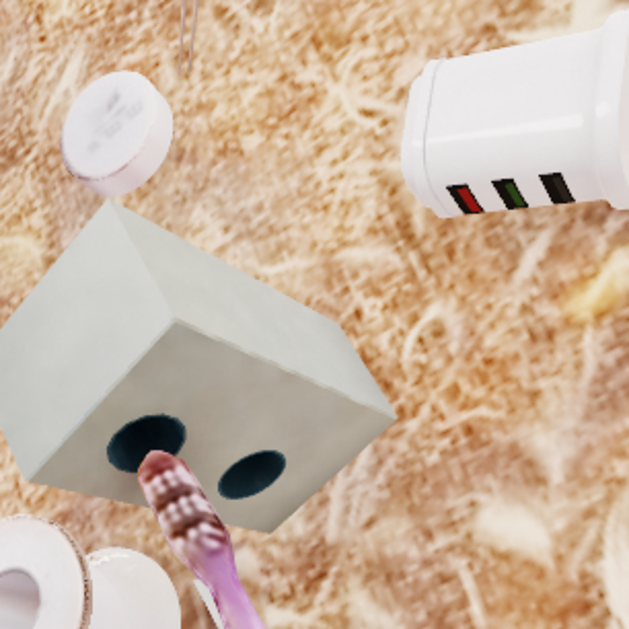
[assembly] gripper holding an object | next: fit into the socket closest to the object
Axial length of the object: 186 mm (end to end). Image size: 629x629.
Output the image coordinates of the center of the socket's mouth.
(146, 445)
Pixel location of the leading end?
(157, 460)
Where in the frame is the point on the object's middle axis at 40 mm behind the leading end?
(223, 592)
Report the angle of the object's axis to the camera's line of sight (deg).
50°
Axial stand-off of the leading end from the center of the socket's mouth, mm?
3.1 mm
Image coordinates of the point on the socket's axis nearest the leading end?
(151, 455)
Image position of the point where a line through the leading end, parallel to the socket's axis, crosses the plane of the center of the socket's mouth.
(152, 450)
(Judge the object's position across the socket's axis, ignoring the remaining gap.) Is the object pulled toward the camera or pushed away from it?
pushed
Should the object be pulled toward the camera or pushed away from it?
pulled
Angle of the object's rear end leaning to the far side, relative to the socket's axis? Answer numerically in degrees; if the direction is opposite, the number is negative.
-7
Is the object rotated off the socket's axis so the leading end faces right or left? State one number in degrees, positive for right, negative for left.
+1
